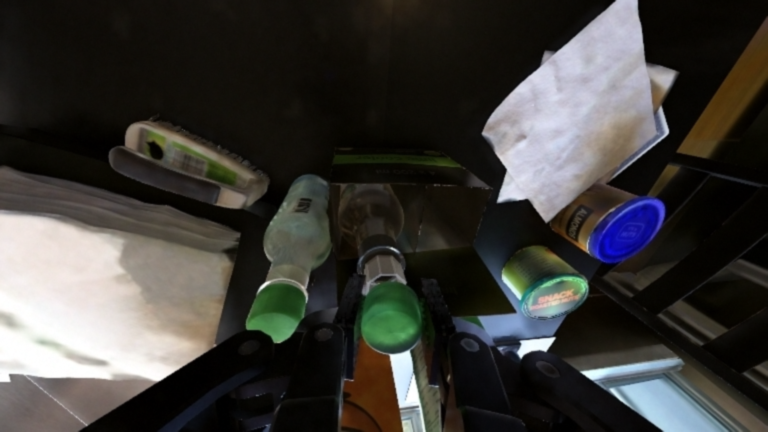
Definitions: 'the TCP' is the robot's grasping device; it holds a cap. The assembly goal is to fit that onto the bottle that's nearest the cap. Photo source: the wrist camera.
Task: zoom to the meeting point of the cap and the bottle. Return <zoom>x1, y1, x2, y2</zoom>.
<zoom>320, 250, 430, 360</zoom>
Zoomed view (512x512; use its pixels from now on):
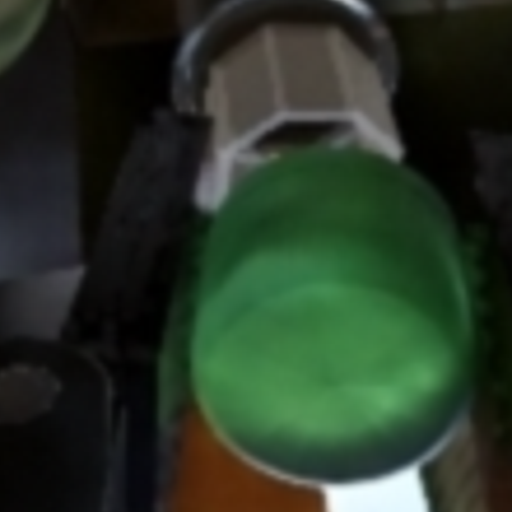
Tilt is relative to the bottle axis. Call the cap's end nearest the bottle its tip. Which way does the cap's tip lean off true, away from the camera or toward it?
Away
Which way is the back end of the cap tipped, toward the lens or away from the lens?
Toward the lens
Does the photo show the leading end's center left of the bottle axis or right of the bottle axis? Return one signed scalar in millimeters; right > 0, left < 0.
1.0
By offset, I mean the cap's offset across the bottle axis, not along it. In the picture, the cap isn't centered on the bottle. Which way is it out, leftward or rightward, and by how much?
Rightward, 1.0 mm
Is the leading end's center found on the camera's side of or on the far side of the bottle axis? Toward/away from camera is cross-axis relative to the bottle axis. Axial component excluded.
far side
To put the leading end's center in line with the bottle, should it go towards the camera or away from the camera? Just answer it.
towards
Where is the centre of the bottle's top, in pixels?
(307, 180)
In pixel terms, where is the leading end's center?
(333, 253)
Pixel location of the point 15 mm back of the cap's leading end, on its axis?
(333, 368)
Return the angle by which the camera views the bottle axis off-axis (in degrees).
47°
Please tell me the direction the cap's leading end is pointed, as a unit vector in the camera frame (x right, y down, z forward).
[0.03, -0.30, 0.95]
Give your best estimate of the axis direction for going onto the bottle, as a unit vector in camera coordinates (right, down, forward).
[-0.15, -0.48, 0.87]
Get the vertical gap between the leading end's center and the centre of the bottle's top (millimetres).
5.5 mm
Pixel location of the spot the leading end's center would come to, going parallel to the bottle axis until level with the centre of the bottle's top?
(324, 211)
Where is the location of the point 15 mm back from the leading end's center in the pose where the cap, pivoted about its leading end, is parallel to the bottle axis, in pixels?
(363, 390)
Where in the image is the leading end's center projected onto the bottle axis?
(316, 222)
